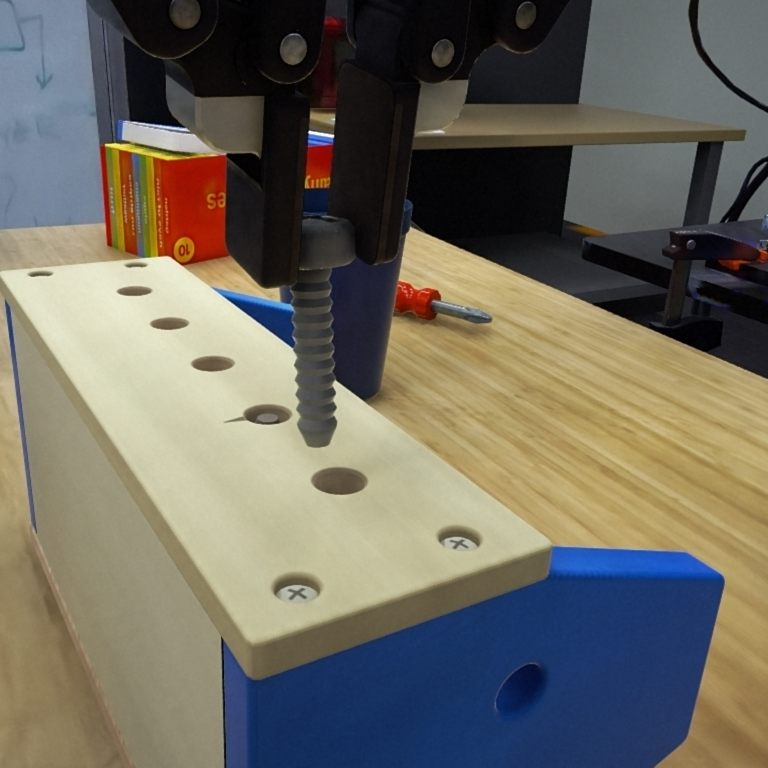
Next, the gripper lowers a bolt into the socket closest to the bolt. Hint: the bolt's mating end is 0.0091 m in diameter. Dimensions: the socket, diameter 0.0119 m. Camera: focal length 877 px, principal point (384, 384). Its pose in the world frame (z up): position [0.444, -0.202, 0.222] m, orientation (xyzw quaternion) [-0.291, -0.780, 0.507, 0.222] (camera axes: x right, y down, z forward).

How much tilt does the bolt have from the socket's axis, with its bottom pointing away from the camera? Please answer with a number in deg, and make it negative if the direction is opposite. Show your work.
If it were straight, the bolt would be seen about 63° from end-on
It's seen about 70° from end-on
Its rear end leans 70 - 63 = 7° farther from the camera, so its bottom points closer to the camera
Final answer: -7

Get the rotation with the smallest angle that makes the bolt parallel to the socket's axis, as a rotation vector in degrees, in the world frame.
[-7, 1, 0]

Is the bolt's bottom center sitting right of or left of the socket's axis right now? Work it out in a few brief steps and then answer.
Bottom at (318, 443), socket at (339, 480)
Gap along the axis ≈ 9.8 mm
Pushed straight in, it lands at (317, 481)
Its miss has a component of 22.3 px left
Scale that way ≈ 4.33 px/mm
Offset = 22.3 / 4.33 = 5.2 mm
Final answer: left

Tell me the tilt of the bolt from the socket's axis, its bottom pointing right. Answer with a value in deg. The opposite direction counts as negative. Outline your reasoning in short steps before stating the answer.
Bottom at (318, 443)
50 mm back along its center line: (307, 220)
If it were straight, that would be at (323, 224)
The difference has a component of 16.6 px left
At about 4.84 px/mm, that's 16.6 / 4.84 = 3.4 mm
Its rear end leans asin(3.4 / 50) = 4° that way, so its bottom points right
Final answer: +4

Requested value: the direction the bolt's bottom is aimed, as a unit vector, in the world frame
[0.02, 0.13, -0.99]

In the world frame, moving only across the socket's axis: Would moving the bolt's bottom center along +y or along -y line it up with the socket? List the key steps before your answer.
Move right ≈ 5.1 mm, along [-0.76, 0.65, 0.00]
Move farther from the camera ≈ 0.8 mm, along [-0.65, -0.76, 0.00]
y: 5.1 × 0.65 + 0.8 × -0.76 = 2.7 mm
Final answer: +y
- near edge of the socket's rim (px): (339, 493)
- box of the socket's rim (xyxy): [313, 467, 365, 493]
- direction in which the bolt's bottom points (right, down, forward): [0.02, 0.96, 0.29]
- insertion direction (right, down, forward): [-0.05, 0.92, 0.39]
